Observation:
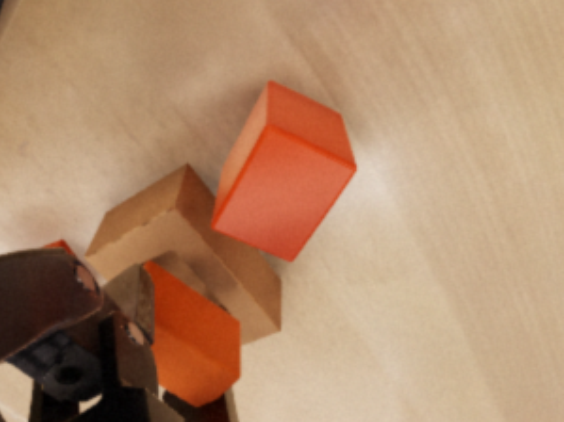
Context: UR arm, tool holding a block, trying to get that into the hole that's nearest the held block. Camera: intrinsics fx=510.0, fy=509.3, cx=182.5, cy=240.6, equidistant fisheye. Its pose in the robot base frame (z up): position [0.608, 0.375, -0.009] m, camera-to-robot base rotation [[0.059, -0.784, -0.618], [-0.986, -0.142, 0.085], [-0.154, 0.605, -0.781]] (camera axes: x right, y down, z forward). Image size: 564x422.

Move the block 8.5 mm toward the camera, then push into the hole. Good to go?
No. That move goes the wrong way. Tilt the block's rear end 12° away from the camera, pivoting on its leading end. Turn it 17° clockwise, as seen from its rear end. Shift the block 8.5 mm away from the camera. Then guide it straight in.
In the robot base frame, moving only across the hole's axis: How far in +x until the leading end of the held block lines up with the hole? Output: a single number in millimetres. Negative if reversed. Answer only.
-8.5
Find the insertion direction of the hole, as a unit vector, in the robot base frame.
[0.00, 0.00, -1.00]
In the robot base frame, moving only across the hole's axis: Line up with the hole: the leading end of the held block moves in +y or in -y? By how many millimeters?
+y, 0.7 mm
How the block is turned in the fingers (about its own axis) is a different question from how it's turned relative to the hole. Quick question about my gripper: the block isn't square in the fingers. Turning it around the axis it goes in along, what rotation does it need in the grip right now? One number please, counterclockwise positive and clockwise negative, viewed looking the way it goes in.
-20°
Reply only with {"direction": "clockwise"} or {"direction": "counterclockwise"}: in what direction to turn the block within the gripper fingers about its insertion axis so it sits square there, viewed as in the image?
{"direction": "clockwise"}
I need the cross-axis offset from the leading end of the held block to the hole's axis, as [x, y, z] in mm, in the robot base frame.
[-8.5, 0.7, 0.0]
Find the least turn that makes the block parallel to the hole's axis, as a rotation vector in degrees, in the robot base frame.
[-2, -11, 0]
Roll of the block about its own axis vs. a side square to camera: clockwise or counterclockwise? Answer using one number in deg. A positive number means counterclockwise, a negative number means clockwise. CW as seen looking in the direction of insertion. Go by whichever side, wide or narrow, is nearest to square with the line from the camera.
-28
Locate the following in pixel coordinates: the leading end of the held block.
x=179, y=309
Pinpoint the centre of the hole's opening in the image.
x=181, y=301
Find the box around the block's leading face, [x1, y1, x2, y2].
[115, 256, 243, 357]
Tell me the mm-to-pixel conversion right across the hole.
2.9
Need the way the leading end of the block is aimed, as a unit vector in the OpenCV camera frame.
[0.10, -0.44, 0.89]
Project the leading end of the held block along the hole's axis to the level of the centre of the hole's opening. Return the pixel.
x=185, y=284
